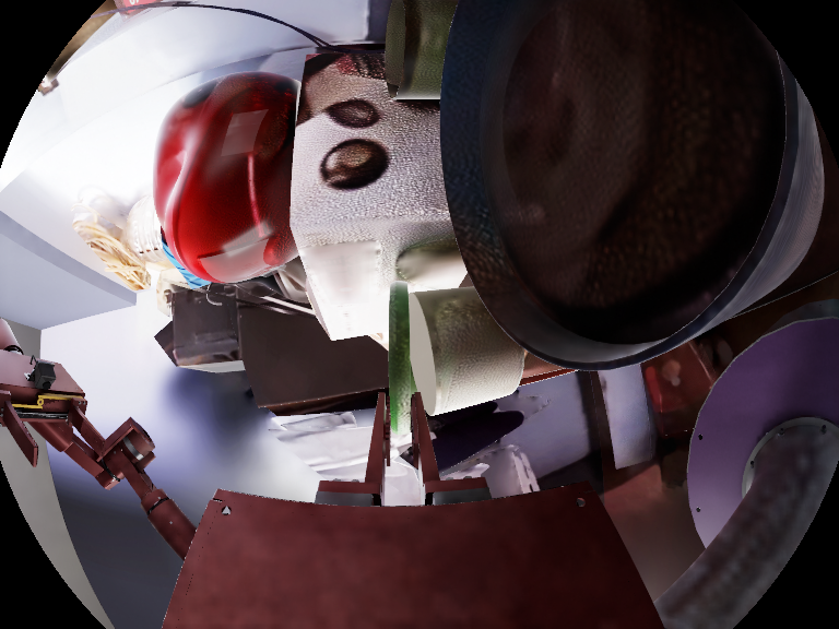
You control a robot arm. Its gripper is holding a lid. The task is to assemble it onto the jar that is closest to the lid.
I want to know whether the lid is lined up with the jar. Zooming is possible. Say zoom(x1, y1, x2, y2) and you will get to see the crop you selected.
zoom(310, 190, 570, 450)
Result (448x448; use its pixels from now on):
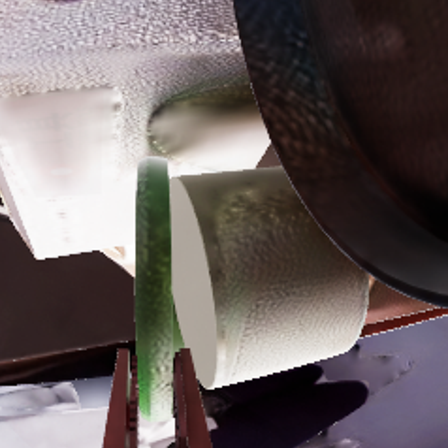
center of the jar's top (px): (186, 283)
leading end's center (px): (167, 289)
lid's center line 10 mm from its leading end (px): (146, 289)
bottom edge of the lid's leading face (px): (169, 416)
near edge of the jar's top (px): (210, 279)
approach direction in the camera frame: [0.97, -0.14, 0.20]
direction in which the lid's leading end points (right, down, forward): [1.00, -0.01, 0.07]
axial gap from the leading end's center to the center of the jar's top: 14 mm
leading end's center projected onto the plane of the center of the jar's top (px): (198, 284)
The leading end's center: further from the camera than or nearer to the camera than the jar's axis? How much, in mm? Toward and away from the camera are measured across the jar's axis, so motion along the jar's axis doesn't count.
Can't tell exactly from this view: probably between 35 mm nearer and 12 mm nearer. I'd look again from closer, or from another side.
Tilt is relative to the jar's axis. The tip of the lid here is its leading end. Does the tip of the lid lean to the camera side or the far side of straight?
It leans to the camera side, by 7°.
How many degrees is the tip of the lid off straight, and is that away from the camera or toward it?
7°, toward the camera
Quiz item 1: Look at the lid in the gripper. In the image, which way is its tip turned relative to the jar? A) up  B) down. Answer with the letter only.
B
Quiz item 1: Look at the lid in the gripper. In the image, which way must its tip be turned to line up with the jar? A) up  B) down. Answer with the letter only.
A
